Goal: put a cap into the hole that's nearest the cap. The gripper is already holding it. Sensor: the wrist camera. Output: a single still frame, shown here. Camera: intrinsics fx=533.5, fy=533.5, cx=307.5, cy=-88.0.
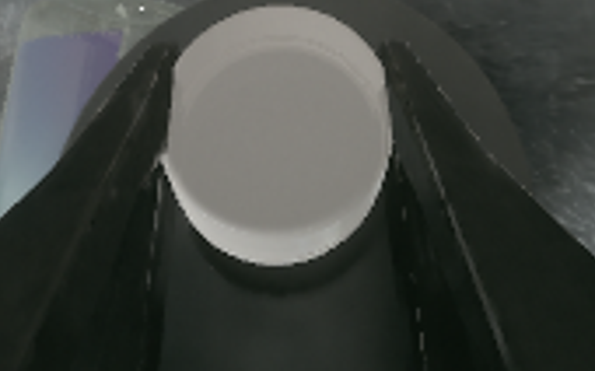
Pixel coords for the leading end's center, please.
[279, 139]
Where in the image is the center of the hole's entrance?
[284, 169]
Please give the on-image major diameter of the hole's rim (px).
224 px
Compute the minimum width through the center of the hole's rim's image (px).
205 px
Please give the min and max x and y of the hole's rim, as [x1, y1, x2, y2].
[181, 73, 388, 296]
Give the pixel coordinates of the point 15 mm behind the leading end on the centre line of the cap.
[277, 105]
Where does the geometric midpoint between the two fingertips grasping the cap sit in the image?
[278, 66]
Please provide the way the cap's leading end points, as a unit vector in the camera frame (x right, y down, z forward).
[-0.01, 0.69, 0.73]
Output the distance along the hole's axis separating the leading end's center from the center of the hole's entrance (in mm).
17.5 mm
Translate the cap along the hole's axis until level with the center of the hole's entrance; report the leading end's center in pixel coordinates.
[288, 171]
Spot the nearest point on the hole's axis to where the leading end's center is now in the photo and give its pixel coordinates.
[275, 138]
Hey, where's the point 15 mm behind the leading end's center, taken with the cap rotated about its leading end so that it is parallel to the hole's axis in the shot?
[269, 105]
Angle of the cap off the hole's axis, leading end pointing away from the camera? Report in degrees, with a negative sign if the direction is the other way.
2
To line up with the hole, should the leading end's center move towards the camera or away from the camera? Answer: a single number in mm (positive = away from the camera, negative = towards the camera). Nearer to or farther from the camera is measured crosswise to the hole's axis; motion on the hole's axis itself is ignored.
0.5
